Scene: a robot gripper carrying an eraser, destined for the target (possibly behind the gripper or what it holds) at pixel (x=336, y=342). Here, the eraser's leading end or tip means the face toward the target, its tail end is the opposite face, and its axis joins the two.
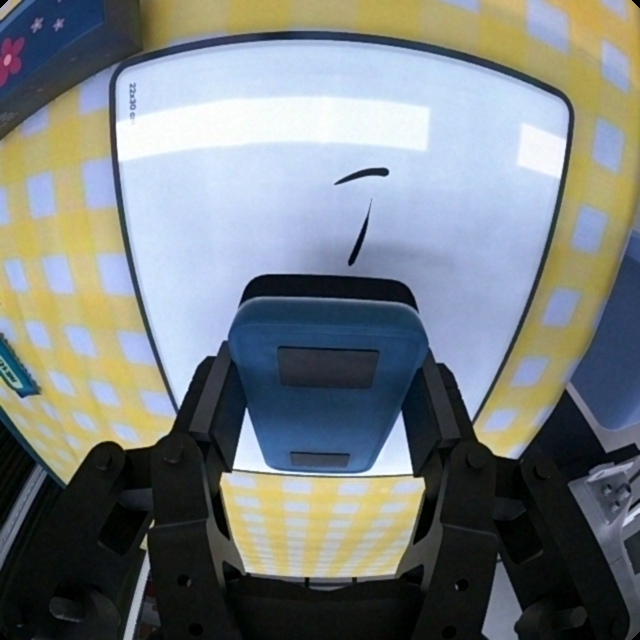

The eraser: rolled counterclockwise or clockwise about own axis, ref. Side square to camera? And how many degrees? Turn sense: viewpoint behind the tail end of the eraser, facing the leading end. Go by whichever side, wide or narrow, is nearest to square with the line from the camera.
1 degree clockwise
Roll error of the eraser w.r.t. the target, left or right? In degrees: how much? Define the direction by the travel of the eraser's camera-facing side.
0 degrees
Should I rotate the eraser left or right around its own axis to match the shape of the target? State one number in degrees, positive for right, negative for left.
0
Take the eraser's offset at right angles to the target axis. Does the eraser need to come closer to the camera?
No.
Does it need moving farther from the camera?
Yes.
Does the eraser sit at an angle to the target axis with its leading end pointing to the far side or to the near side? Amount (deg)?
11 degrees to the near side
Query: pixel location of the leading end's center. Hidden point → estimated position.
(323, 382)
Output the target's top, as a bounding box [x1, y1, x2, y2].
[107, 64, 577, 473]
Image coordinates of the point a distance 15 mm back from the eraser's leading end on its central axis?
(322, 413)
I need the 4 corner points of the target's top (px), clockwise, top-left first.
(107, 64), (577, 97), (444, 473), (199, 466)
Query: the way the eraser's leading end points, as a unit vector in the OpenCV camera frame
[0.03, -0.68, 0.73]
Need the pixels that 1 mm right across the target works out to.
1.8
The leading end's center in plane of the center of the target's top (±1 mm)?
no
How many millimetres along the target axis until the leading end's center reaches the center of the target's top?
40.5 mm
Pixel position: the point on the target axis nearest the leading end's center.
(338, 396)
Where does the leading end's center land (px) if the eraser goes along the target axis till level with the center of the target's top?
(324, 329)
